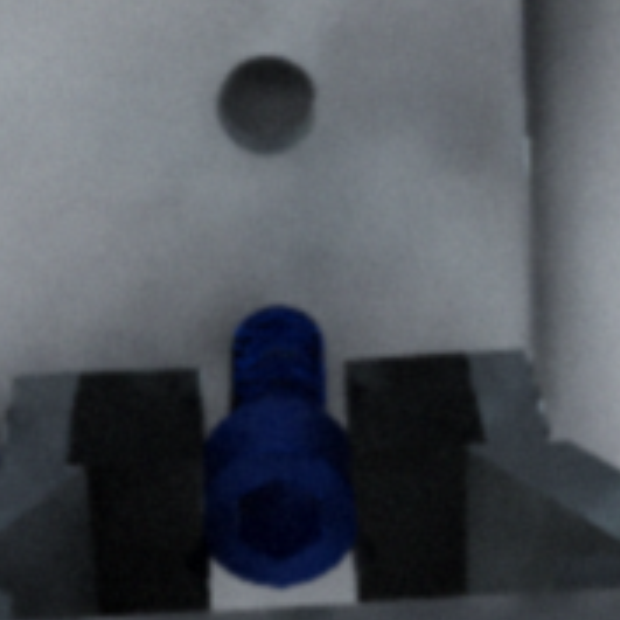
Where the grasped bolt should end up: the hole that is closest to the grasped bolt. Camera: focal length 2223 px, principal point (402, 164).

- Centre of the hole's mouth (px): (267, 105)
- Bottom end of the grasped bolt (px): (277, 343)
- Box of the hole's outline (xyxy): [218, 56, 316, 153]
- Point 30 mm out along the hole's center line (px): (268, 160)
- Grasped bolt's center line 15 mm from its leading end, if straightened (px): (278, 389)
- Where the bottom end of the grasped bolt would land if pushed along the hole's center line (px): (276, 318)

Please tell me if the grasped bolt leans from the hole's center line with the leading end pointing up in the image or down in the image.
Up

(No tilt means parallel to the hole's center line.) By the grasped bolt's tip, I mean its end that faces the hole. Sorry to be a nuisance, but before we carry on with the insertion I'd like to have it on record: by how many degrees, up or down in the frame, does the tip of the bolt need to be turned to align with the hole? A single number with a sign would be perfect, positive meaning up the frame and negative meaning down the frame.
-14°

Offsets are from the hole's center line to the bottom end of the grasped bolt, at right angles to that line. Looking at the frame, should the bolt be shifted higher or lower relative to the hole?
Higher
